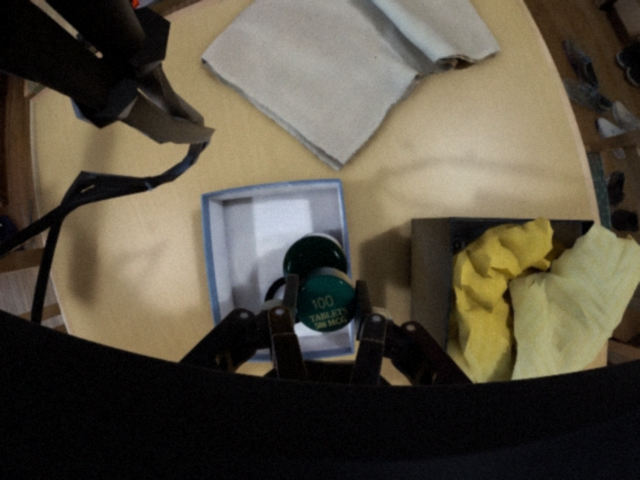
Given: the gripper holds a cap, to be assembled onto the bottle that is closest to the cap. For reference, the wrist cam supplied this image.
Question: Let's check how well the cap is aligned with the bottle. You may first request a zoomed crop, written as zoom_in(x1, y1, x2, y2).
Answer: zoom_in(260, 230, 390, 360)
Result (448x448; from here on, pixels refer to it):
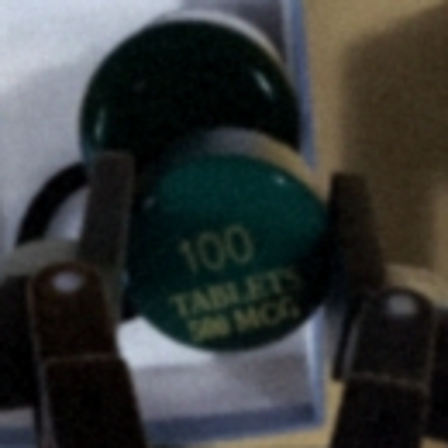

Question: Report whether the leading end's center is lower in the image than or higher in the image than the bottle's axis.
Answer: lower

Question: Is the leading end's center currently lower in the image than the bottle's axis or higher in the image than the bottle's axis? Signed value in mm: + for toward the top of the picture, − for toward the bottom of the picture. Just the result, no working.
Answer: -13

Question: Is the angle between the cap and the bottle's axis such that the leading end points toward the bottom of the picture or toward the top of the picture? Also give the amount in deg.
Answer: up, 10.1 degrees

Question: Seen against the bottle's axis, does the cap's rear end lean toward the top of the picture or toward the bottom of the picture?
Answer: down

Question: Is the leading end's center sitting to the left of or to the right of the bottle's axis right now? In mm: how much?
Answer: right, 9 mm

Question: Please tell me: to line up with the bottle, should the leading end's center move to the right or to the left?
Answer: left

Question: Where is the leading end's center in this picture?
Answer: [226, 224]

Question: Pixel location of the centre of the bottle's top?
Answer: [184, 150]

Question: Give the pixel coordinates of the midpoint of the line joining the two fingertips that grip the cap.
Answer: [227, 201]

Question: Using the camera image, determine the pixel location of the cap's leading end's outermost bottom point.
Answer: [226, 313]

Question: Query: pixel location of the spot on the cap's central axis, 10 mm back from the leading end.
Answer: [227, 244]

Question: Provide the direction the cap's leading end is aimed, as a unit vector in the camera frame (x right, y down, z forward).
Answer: [0.01, -0.23, 0.97]

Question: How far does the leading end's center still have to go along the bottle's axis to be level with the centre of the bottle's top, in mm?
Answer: Unclear when looking along the axis: roughly 0 to 13 mm. A look from the side would help.

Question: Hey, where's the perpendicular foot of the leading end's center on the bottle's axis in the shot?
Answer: [182, 157]

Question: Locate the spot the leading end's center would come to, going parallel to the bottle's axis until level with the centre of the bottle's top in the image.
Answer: [227, 213]

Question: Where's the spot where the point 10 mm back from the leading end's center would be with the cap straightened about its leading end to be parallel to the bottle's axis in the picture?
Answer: [226, 236]

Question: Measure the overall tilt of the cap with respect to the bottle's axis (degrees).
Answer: 10.1 degrees
